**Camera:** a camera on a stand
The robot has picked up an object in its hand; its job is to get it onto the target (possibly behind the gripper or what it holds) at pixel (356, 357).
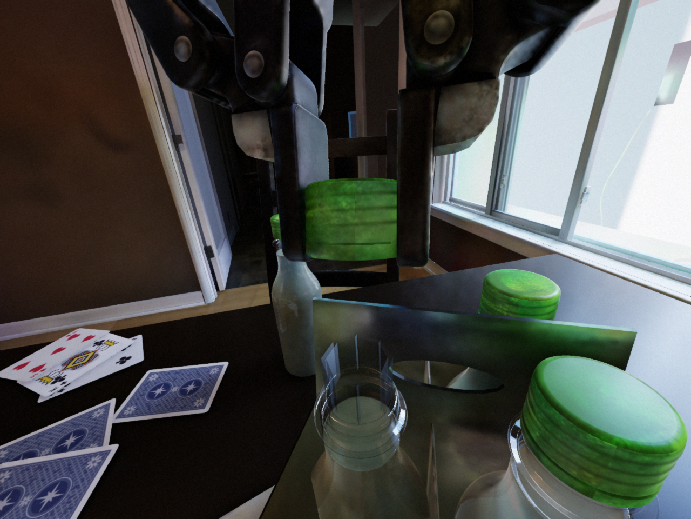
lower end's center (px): (355, 253)
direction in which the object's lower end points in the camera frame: [0.02, 0.99, 0.14]
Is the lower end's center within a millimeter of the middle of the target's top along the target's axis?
no
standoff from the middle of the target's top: 29.9 mm
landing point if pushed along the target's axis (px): (360, 343)
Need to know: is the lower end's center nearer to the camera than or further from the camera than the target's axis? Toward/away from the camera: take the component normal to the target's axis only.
further
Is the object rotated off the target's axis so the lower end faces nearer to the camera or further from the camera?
nearer
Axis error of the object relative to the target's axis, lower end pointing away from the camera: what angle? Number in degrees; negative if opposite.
-15
